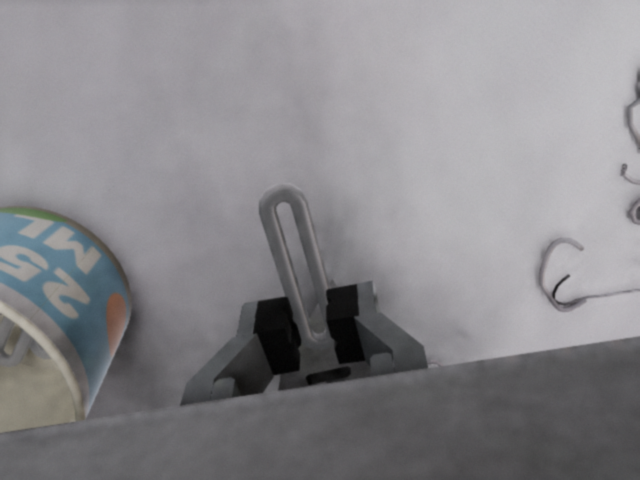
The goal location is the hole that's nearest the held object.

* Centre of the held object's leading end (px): (324, 346)
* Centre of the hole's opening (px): (327, 375)
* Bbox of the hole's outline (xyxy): [304, 365, 350, 385]
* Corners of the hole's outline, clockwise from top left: (305, 375), (350, 365), (350, 376), (304, 385)
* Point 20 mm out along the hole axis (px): (309, 327)
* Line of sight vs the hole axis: 53 degrees
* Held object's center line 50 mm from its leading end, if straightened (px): (275, 213)
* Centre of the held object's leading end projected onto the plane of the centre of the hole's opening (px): (331, 365)

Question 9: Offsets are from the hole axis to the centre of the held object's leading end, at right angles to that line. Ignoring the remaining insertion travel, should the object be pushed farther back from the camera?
No.

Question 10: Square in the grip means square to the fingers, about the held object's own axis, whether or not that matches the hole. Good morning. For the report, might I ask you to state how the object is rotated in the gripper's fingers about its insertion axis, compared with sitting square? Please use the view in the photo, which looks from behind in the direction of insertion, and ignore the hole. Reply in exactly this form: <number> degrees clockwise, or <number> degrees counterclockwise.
10 degrees counterclockwise

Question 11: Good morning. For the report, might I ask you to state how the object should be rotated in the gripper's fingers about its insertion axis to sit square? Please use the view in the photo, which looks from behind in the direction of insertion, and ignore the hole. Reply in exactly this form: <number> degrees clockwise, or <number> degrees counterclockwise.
10 degrees clockwise

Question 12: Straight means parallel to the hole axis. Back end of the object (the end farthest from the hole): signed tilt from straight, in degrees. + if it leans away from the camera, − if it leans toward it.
-5°

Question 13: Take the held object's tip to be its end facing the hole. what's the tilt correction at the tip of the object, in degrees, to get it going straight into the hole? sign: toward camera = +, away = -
+5°

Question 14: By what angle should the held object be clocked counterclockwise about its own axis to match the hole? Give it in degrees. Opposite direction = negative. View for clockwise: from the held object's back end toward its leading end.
-10

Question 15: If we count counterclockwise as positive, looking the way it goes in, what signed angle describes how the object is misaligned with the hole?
10°

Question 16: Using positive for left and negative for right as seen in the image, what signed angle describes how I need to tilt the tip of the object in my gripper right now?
-3°
